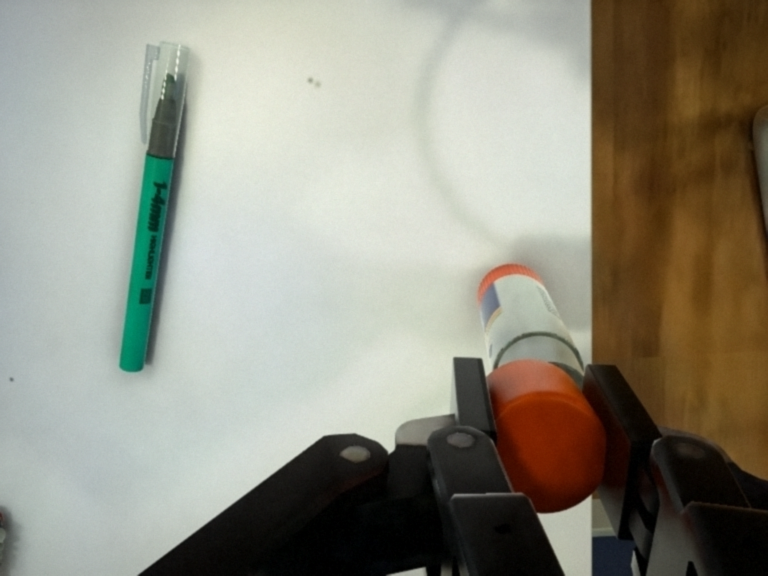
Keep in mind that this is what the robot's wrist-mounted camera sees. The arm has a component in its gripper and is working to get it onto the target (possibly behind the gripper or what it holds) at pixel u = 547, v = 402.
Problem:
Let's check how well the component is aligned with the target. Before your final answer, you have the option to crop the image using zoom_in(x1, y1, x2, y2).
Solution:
zoom_in(400, 260, 680, 540)
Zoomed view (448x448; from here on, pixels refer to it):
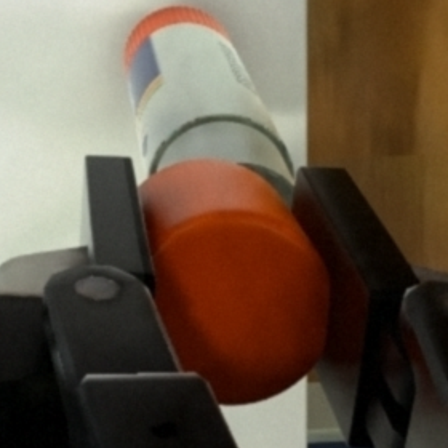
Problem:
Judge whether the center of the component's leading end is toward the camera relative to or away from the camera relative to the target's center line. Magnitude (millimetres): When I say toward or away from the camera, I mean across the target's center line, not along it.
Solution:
Toward, 8.2 mm
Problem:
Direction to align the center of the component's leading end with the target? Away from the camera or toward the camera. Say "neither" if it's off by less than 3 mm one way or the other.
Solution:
Away
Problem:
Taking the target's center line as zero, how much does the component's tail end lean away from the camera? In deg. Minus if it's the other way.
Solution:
-6
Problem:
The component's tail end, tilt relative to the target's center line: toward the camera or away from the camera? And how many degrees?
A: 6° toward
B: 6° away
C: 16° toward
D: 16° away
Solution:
A
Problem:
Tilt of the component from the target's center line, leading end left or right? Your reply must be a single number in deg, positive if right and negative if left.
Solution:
-3
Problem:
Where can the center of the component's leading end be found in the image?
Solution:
(203, 245)
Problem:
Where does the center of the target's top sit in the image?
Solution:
(236, 228)
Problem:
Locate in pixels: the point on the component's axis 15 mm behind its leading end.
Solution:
(219, 282)
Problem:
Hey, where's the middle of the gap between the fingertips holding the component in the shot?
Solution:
(205, 222)
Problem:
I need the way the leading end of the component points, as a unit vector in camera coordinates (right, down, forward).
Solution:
[0.06, -0.17, 0.98]
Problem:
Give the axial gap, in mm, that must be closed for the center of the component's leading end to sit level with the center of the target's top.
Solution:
18.5 mm
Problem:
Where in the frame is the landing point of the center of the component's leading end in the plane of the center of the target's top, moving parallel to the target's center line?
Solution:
(189, 194)
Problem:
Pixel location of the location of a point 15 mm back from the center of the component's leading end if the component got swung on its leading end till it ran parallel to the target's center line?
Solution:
(217, 295)
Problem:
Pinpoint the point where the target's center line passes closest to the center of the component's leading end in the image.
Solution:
(255, 281)
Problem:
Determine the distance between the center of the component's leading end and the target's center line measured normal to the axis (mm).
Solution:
10.1 mm
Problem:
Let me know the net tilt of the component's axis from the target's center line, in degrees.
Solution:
7°
